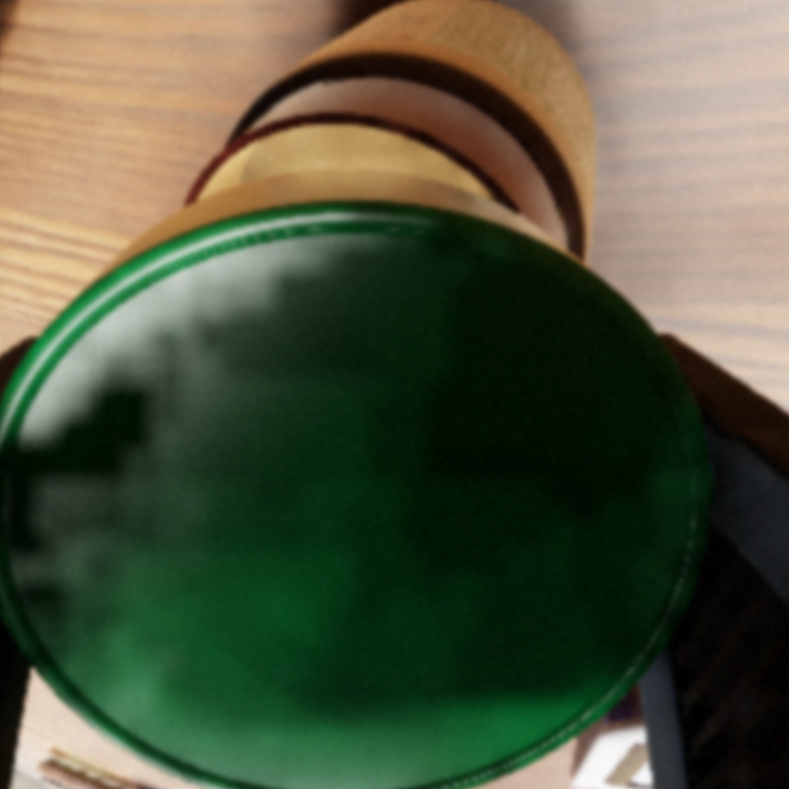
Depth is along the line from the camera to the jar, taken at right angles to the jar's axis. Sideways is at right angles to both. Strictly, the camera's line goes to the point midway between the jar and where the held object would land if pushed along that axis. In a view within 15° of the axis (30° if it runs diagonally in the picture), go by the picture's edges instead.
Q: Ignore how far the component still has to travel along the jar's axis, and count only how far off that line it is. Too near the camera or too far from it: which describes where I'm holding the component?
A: Too near the camera.
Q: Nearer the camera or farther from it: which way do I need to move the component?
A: Farther from it.
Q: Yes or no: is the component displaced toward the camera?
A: Yes
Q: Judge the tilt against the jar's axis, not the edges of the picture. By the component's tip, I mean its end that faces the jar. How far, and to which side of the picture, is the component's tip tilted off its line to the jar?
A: 11° to the left
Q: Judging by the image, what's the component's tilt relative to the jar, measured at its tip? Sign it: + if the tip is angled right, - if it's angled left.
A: -11°
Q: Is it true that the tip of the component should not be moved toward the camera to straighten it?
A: No
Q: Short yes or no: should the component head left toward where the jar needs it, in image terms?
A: Yes
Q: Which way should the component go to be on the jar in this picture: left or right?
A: left
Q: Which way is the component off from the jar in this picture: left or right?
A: right
